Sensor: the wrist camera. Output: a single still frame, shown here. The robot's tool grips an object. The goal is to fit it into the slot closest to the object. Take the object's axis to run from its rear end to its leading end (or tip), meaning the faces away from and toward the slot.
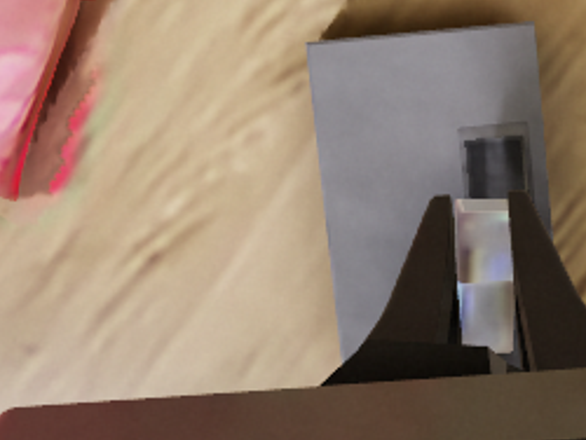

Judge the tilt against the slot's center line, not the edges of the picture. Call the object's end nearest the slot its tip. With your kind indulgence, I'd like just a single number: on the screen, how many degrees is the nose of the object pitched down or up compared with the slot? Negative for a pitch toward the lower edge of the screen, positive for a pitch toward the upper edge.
+10°
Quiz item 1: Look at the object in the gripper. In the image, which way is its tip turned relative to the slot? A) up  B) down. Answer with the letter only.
A
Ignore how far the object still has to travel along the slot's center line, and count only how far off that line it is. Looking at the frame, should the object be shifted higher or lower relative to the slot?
Higher
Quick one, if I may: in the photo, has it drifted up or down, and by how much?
Down, 8.1 mm
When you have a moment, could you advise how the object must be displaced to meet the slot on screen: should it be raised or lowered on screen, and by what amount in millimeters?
Raised, 8.1 mm
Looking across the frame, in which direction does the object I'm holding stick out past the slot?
To the left.
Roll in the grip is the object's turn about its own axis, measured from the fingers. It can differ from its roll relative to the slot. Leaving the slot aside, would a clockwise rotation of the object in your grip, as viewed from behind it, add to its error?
Yes
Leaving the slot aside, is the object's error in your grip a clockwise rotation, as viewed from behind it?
Yes
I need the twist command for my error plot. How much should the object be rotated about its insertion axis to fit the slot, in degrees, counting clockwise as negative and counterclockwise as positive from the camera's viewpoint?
6°
